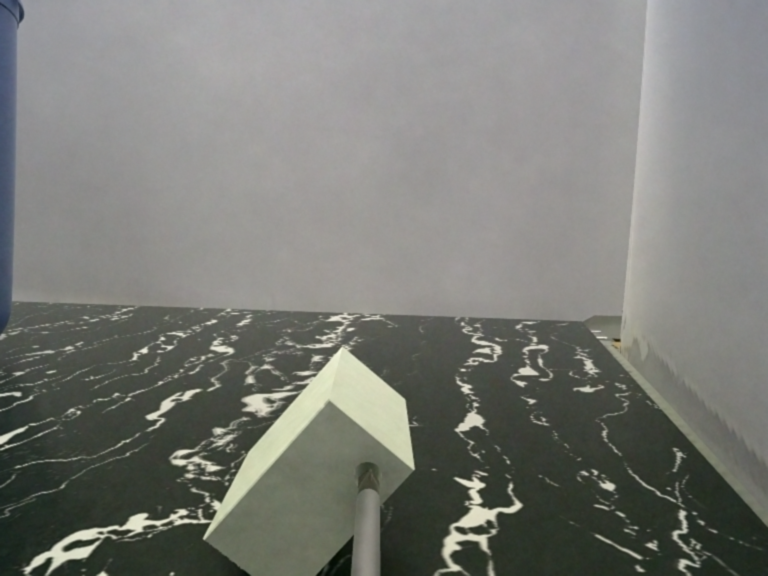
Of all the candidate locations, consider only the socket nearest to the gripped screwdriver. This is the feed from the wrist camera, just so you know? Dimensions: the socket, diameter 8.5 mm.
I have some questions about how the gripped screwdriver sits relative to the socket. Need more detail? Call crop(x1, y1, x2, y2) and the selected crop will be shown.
crop(320, 420, 420, 520)
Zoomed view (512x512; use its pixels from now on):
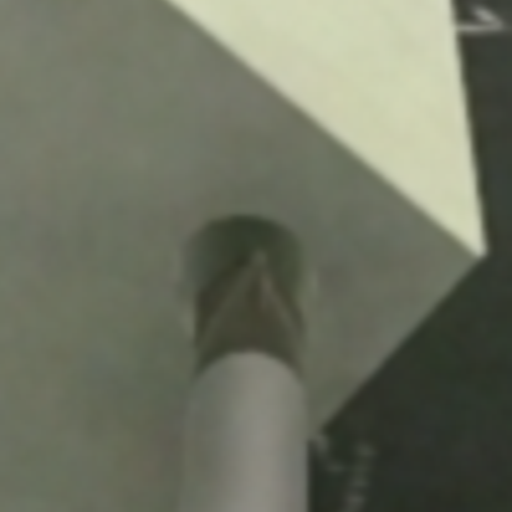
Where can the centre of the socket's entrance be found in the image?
(242, 285)
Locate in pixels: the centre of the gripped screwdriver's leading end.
(252, 262)
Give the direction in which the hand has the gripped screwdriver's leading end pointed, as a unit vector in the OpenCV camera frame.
[-0.01, -0.13, 0.99]
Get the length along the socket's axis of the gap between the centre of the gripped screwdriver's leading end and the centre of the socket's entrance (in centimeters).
0.18 cm
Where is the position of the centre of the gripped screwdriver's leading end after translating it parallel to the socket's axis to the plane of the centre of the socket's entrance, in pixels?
(252, 246)
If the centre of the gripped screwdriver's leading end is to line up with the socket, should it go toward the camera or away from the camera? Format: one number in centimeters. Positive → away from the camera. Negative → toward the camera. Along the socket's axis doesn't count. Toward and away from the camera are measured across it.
0.23
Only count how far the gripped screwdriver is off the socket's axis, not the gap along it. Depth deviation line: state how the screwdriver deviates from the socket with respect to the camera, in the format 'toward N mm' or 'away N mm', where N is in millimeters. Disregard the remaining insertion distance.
toward 2.3 mm
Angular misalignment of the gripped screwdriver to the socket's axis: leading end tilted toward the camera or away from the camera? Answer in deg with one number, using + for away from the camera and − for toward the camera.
1
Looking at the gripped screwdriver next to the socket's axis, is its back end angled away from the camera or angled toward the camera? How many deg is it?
Toward, 1°
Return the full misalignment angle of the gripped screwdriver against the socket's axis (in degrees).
1°
